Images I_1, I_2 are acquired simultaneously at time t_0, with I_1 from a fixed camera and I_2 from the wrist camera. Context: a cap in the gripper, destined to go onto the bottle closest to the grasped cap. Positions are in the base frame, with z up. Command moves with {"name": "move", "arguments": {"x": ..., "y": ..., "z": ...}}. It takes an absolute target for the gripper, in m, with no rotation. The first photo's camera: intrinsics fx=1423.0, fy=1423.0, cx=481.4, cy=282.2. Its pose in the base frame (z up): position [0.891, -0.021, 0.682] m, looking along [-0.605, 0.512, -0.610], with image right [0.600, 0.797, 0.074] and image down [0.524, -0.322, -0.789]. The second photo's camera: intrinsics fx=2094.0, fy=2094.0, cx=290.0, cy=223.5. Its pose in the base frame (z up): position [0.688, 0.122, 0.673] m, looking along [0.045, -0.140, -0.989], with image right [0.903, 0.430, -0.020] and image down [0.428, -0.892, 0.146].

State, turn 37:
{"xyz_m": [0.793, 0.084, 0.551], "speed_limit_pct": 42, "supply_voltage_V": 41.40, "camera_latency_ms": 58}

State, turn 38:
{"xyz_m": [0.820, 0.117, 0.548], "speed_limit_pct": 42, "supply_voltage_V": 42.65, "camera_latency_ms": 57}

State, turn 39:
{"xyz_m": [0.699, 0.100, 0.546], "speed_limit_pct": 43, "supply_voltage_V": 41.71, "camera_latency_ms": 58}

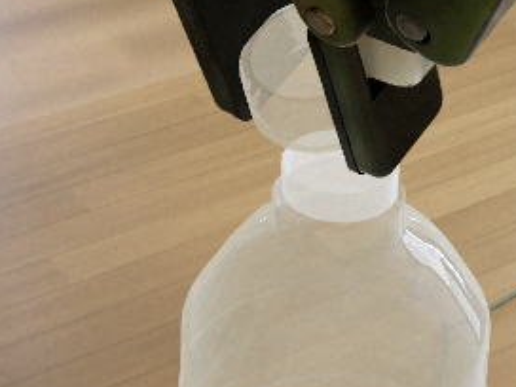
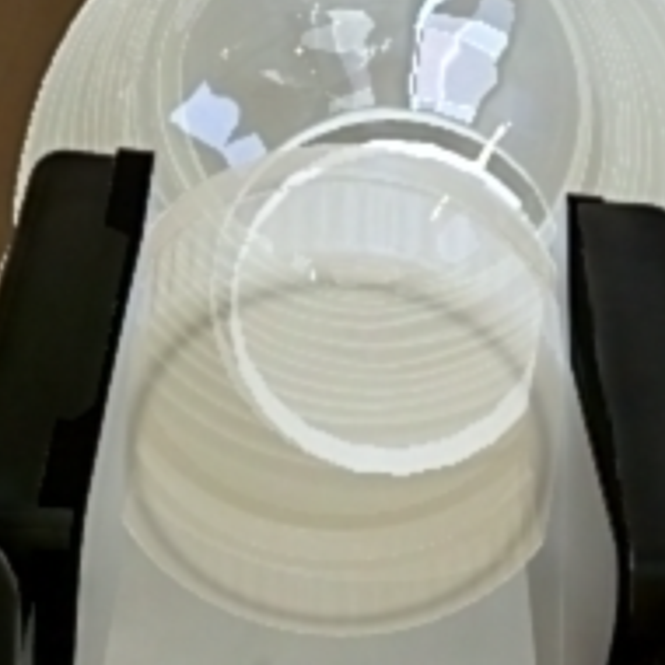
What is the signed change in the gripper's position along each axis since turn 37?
[-0.094, 0.016, -0.005]
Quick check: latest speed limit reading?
43%
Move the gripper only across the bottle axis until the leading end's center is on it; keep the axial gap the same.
{"name": "move", "arguments": {"x": 0.702, "y": 0.101, "z": 0.546}}
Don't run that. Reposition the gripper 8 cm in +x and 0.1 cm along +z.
{"name": "move", "arguments": {"x": 0.779, "y": 0.100, "z": 0.547}}
